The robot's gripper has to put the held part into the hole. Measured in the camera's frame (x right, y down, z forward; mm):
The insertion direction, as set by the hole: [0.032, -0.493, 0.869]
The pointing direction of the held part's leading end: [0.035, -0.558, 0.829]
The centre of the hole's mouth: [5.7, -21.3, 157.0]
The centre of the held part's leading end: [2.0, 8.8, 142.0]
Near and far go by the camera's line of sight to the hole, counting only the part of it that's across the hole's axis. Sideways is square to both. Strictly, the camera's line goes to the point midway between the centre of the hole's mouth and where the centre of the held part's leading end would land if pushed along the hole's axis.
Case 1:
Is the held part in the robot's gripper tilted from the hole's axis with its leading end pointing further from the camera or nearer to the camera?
Nearer
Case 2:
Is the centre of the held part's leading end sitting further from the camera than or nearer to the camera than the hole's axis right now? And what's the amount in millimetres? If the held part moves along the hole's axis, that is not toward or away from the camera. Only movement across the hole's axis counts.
Further, 18.8 mm
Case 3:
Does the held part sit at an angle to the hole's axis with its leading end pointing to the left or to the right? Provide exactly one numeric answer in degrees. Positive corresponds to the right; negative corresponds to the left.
0
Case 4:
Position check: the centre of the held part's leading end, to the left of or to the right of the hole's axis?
Left
